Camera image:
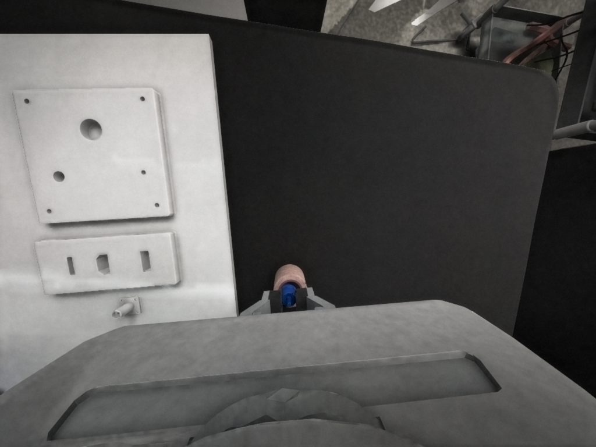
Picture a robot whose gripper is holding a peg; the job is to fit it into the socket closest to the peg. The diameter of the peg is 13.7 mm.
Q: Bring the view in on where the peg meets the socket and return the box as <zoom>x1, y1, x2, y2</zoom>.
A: <zoom>240, 240, 340, 340</zoom>
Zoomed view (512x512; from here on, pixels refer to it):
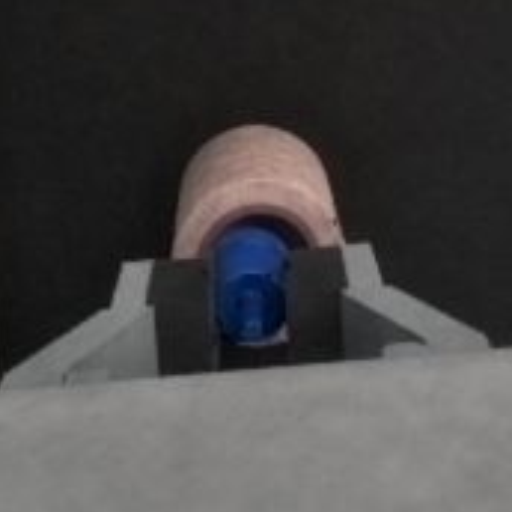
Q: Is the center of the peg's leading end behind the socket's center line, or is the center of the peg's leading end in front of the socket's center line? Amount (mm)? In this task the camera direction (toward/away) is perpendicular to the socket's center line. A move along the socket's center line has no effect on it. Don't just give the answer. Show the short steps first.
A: Leading end at (249, 263), socket at (259, 264)
Gap along the axis ≈ 3.6 mm
Pushed straight in, it lands at (249, 254)
Its miss has a component of 11.0 px toward the viewer
Scale that way ≈ 5.33 px/mm
Offset = 11.0 / 5.33 = 2.1 mm
Answer: In front, 2.1 mm
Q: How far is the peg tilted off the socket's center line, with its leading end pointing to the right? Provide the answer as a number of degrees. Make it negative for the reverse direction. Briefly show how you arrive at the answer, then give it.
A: Leading end at (249, 263)
20 mm back along its center line: (250, 326)
If it were straight, that would be at (252, 323)
The difference has a component of 1.8 px to the left
At about 6.48 px/mm, that's 1.8 / 6.48 = 0.3 mm
Its tail end leans asin(0.3 / 20) = 1° that way, so its leading end points to the right
Answer: 1
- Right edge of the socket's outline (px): (312, 260)
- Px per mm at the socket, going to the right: 5.6
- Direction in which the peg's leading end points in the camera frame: [-0.06, -0.13, 0.99]
